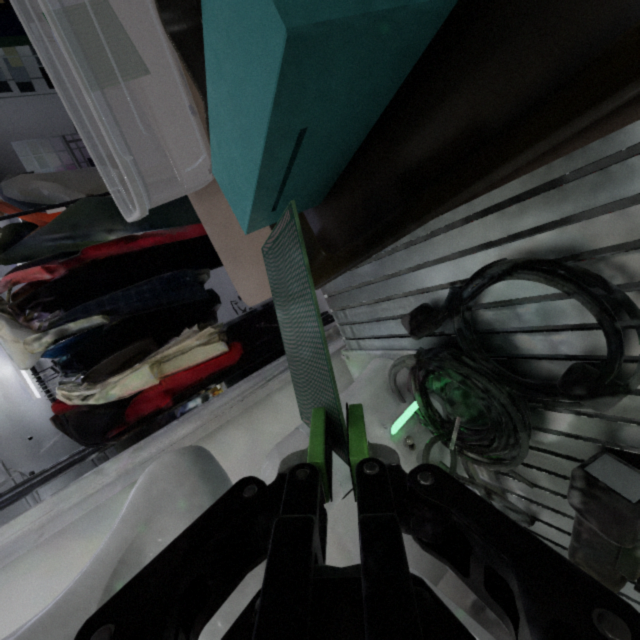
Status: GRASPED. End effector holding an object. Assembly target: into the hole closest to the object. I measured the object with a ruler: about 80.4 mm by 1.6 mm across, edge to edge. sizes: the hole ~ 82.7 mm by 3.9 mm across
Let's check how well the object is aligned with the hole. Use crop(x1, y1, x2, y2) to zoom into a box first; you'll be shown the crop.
crop(120, 0, 510, 390)
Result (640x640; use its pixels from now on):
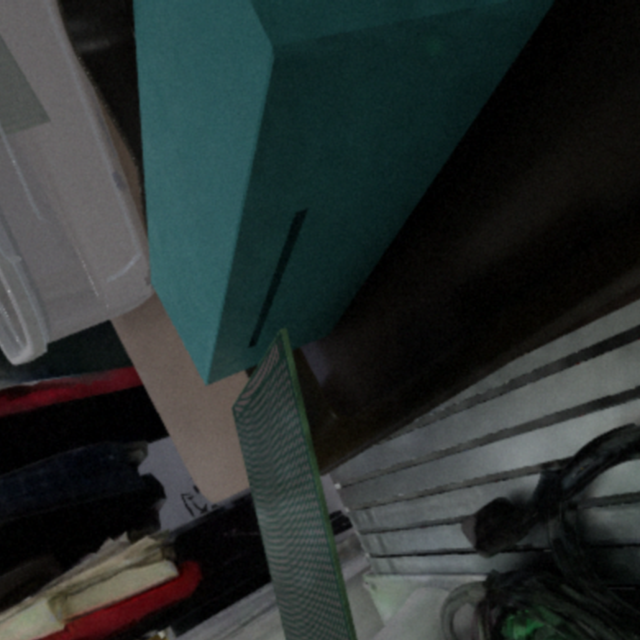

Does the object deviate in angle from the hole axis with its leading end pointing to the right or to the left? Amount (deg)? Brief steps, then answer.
Leading end at (252, 376)
50 mm back along its center line: (286, 522)
If it were straight, that would be at (322, 509)
The difference has a component of 37.3 px to the left
At about 2.93 px/mm, that's 37.3 / 2.93 = 12.7 mm
Its tail end leans asin(12.7 / 50) = 15° that way, so its leading end points to the right
Answer: Right, 15 degrees

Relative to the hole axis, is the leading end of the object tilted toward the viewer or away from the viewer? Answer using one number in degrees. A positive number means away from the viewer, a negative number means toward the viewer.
2
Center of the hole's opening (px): (271, 294)
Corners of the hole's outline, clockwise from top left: (295, 212), (308, 208), (255, 345), (247, 348)
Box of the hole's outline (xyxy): [247, 208, 308, 348]
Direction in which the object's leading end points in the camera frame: [-0.22, -0.97, -0.05]
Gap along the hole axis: 21.5 mm
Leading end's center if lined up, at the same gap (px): (301, 352)
